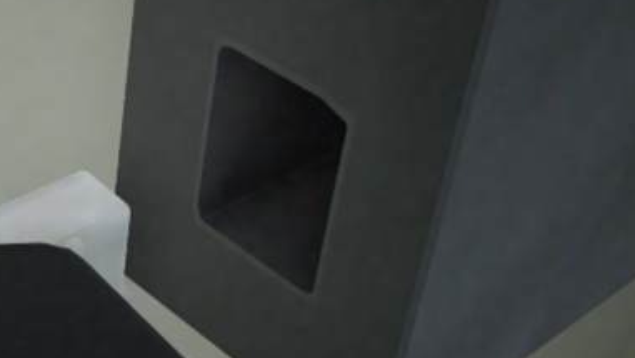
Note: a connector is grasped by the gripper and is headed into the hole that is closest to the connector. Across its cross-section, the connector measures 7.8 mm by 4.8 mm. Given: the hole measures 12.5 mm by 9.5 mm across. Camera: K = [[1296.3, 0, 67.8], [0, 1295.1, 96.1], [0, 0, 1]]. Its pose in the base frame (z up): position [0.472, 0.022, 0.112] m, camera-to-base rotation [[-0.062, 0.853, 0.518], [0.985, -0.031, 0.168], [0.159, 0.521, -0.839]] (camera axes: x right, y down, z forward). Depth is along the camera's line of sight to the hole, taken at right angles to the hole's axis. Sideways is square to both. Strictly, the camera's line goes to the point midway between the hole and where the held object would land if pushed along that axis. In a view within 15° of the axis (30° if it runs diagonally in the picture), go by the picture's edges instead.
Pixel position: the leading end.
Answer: [114, 239]
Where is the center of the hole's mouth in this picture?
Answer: [266, 169]
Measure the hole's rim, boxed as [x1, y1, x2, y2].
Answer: [195, 40, 350, 297]
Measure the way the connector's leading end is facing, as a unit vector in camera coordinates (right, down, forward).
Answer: [0.79, -0.31, 0.53]
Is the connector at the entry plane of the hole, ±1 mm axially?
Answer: No
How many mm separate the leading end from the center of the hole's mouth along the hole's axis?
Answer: 9.1 mm
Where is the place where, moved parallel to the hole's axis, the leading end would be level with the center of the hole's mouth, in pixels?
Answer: [226, 185]
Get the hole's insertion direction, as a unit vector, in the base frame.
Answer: [0.00, 0.86, -0.51]
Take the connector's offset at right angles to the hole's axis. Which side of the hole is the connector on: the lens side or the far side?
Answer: the far side
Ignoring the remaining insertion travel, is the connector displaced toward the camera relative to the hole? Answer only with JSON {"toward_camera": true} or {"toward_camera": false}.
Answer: {"toward_camera": false}
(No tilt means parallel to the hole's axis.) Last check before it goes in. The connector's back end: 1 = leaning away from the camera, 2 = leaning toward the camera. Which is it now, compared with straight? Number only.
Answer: 1
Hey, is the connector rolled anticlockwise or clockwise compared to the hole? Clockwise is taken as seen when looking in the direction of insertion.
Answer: Clockwise
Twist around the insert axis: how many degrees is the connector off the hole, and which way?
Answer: 2.1°, clockwise
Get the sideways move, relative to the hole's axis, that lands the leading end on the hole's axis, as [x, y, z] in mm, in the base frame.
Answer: [-2.7, 1.4, 2.3]
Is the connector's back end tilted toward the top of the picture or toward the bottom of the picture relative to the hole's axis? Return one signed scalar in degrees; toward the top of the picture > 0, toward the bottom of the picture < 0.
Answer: -0.1
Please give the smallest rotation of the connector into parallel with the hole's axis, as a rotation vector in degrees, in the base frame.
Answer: [-2, -1, -2]
